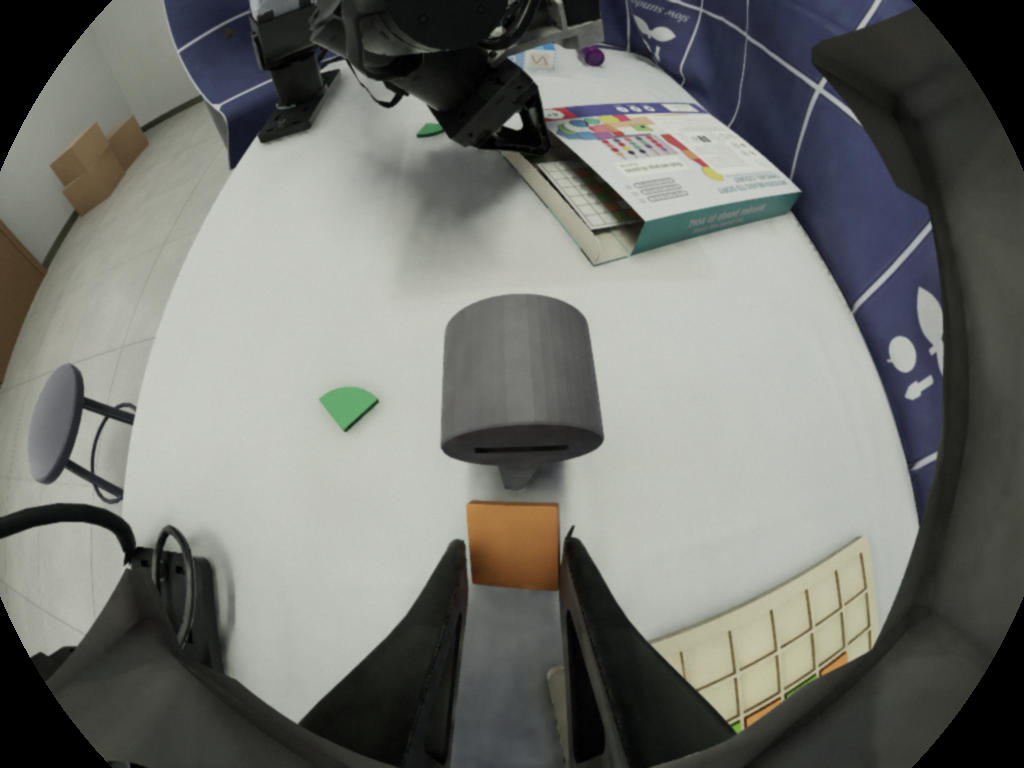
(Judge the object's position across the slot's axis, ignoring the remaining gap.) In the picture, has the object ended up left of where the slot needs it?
Yes

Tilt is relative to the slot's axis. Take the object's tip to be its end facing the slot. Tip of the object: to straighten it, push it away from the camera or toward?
Away
